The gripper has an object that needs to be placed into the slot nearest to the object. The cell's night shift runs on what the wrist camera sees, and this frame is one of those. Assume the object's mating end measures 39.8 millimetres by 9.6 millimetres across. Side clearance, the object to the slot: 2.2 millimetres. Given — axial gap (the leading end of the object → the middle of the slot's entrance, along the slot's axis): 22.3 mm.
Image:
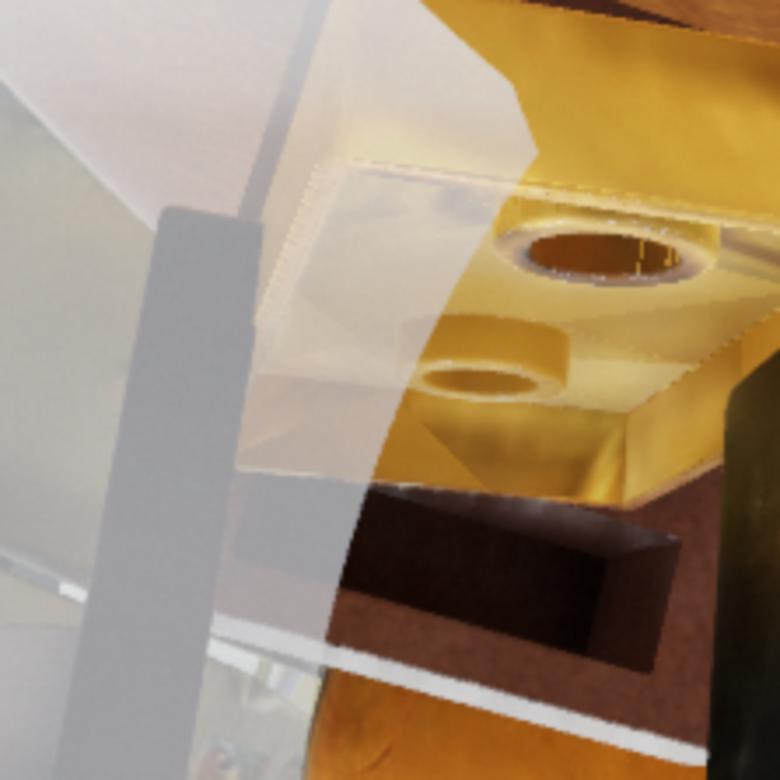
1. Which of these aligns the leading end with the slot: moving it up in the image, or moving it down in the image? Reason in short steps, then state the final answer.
Leading end at (427, 435), slot at (463, 546)
Gap along the axis ≈ 22.3 mm
Pushed straight in, it lands at (389, 464)
Its miss has a component of 80.7 px up in the image
Scale that way ≈ 10.13 px/mm
Offset = 80.7 / 10.13 = 8.0 mm
Answer: down
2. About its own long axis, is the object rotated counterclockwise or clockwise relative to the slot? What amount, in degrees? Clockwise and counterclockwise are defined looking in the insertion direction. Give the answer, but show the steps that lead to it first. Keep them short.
Across its leading end, its midline runs from (205, 412) to (638, 458)
Matched to the slot, that would run from (214, 372) to (632, 496)
So it's rolled about 10° counterclockwise
Answer: counterclockwise, 10°
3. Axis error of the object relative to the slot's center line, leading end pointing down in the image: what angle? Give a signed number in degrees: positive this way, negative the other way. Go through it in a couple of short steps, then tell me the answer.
Leading end at (427, 435)
50 mm back along its center line: (553, 305)
If it were straight, that would be at (554, 338)
The difference has a component of 33.7 px up in the image
At about 14.85 px/mm, that's 33.7 / 14.85 = 2.3 mm
Its back end leans asin(2.3 / 50) = 3° that way, so its leading end points down in the image
Answer: 3
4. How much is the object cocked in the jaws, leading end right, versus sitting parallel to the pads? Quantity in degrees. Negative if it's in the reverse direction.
0
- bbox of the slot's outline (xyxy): [229, 417, 682, 676]
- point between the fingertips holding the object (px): (533, 310)
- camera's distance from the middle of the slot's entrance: 20.0 cm
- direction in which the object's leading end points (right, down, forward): [-0.25, 0.36, 0.90]
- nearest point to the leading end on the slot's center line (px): (509, 528)
